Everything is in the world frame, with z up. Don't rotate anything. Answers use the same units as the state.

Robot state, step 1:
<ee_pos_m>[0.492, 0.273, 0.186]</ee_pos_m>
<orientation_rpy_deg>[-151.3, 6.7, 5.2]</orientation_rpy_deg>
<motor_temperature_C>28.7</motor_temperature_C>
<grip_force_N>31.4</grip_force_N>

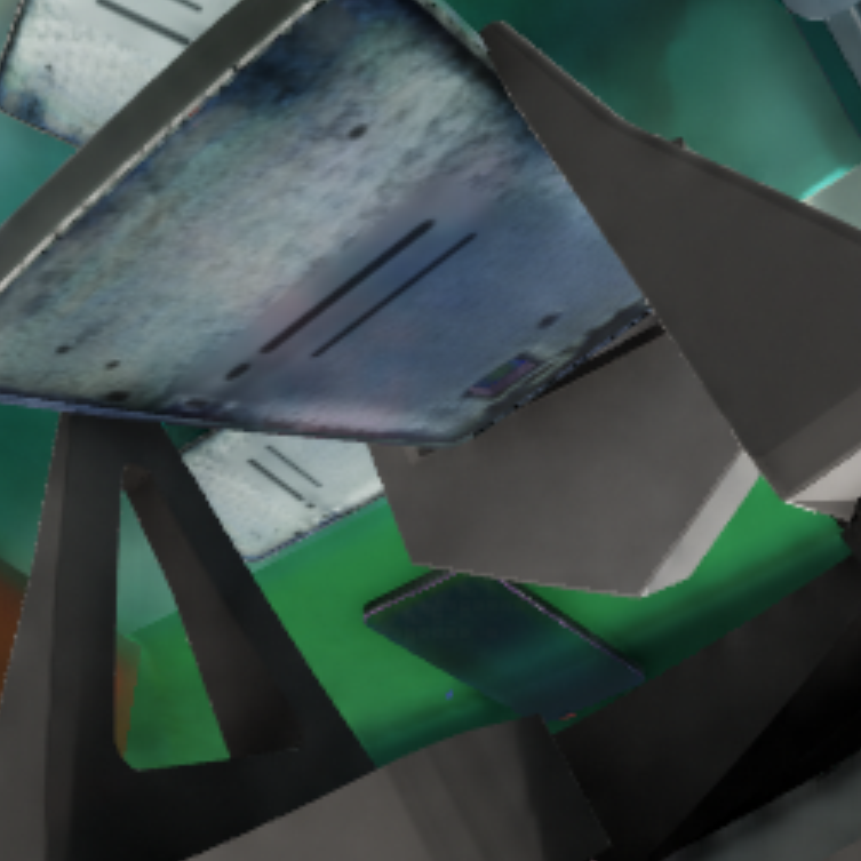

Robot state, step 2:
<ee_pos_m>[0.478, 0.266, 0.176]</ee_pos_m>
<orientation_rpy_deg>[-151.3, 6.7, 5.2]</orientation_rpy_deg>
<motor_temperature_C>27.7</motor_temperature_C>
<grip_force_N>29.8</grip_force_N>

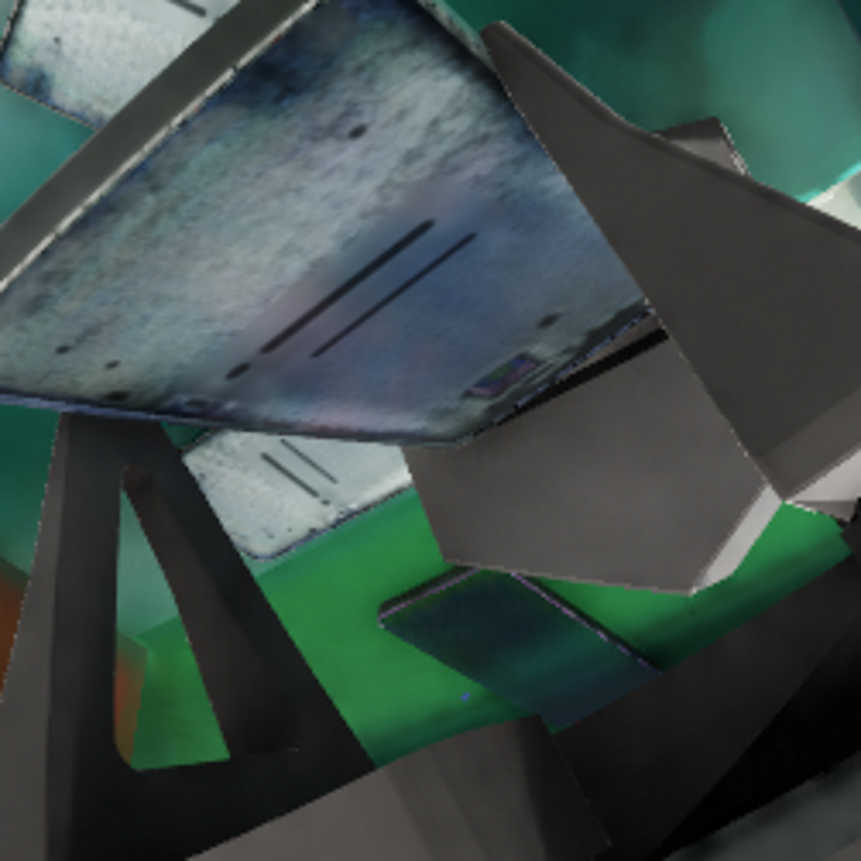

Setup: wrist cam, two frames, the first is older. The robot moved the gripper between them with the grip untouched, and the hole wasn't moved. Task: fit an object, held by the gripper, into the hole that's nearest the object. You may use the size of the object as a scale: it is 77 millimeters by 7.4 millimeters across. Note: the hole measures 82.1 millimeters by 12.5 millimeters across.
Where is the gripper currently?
[0.478, 0.266, 0.176]

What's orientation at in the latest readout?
[-151.3, 6.7, 5.2]

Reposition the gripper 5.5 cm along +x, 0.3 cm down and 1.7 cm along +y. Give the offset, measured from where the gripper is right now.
[0.055, 0.017, -0.003]

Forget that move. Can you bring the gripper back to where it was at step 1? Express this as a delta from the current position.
[0.014, 0.007, 0.010]
